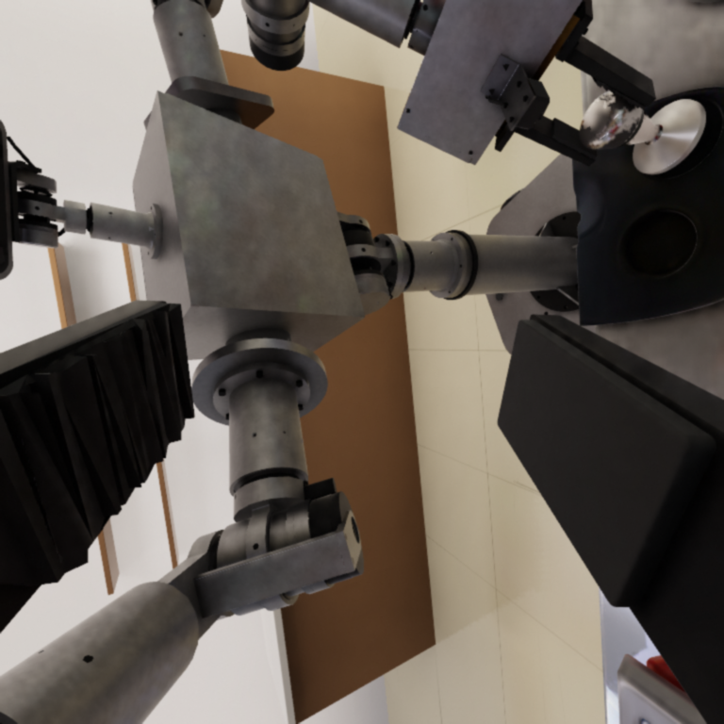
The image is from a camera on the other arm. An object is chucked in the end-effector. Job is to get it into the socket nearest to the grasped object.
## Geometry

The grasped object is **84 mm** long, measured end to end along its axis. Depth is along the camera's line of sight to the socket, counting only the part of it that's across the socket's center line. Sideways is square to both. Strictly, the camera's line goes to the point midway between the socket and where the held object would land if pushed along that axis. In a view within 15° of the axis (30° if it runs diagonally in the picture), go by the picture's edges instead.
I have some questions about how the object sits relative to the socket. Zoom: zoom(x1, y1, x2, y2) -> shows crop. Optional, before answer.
zoom(544, 60, 724, 240)
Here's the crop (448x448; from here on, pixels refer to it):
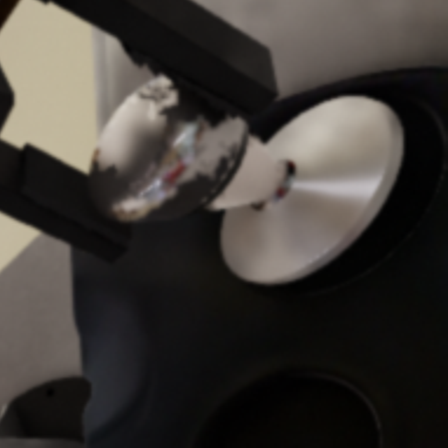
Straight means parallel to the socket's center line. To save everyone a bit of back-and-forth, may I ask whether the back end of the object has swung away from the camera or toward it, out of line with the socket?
Away
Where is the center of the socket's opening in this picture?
[324, 198]
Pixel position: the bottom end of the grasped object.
[310, 196]
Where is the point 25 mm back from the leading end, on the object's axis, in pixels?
[258, 181]
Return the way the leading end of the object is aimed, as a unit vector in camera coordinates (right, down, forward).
[0.96, 0.04, 0.27]
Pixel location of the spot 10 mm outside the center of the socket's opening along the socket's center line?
[309, 194]
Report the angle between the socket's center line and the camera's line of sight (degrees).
28
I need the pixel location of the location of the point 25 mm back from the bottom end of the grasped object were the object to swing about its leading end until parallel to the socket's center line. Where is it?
[272, 186]
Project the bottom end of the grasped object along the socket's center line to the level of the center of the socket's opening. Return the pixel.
[323, 199]
